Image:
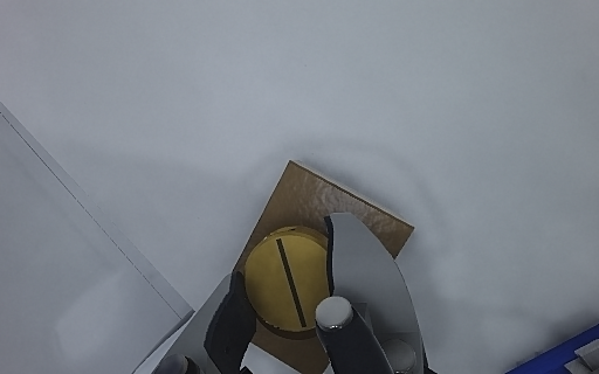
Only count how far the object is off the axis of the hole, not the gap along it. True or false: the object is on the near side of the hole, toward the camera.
True
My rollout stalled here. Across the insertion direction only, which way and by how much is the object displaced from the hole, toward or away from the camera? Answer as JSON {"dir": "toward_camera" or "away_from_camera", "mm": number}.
{"dir": "toward_camera", "mm": 17.7}
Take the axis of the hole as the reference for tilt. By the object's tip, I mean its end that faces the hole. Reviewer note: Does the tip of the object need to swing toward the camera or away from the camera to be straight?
The tip needs to swing 4° toward the camera.
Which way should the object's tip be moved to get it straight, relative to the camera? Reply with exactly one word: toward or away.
toward
